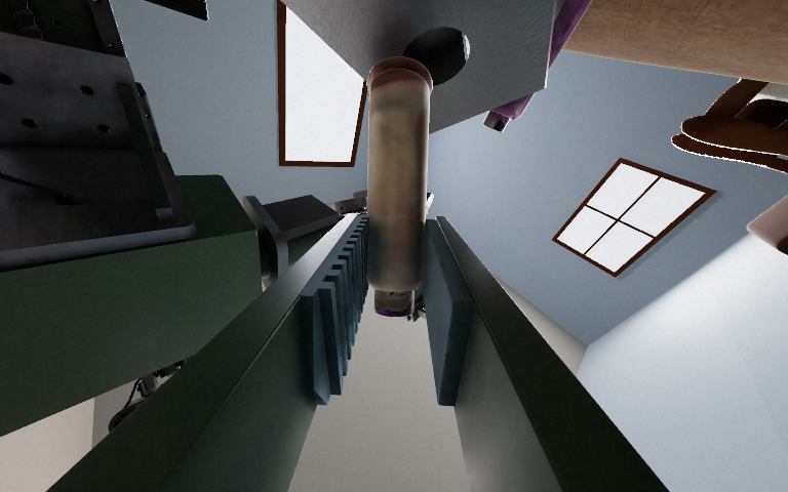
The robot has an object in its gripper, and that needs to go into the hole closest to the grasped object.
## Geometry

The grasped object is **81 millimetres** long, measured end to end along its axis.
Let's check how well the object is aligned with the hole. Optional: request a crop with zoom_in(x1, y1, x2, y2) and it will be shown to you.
zoom_in(200, 0, 560, 360)
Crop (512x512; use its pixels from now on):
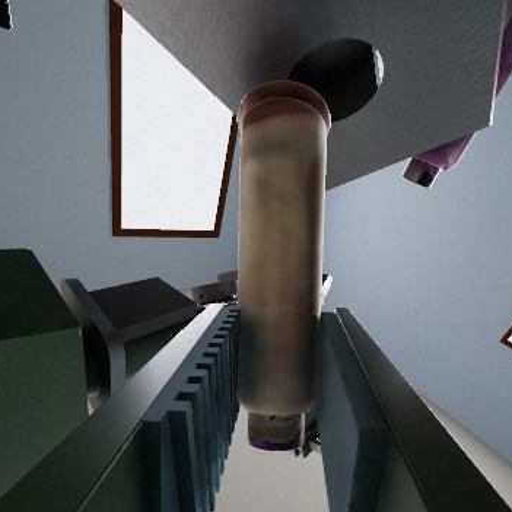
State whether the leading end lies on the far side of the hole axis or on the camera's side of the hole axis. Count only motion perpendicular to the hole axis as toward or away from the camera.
camera's side
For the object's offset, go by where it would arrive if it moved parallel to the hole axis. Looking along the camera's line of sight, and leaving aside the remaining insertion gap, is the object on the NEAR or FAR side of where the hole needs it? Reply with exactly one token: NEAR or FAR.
NEAR
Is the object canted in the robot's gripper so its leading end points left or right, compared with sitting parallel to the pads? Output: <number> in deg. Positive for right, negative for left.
0
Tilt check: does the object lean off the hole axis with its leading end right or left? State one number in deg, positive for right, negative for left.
9
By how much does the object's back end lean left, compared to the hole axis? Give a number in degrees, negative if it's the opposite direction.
9
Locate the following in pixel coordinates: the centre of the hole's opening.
[332, 87]
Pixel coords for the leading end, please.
[284, 118]
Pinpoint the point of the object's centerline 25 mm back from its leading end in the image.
[281, 217]
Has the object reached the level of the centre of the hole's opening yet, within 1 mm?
no
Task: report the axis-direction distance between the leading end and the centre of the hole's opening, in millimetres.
8.0
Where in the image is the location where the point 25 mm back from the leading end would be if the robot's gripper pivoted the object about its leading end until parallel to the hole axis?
[297, 216]
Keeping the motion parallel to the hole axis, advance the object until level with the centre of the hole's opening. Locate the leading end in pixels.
[280, 88]
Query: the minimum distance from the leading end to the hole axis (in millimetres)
13.8
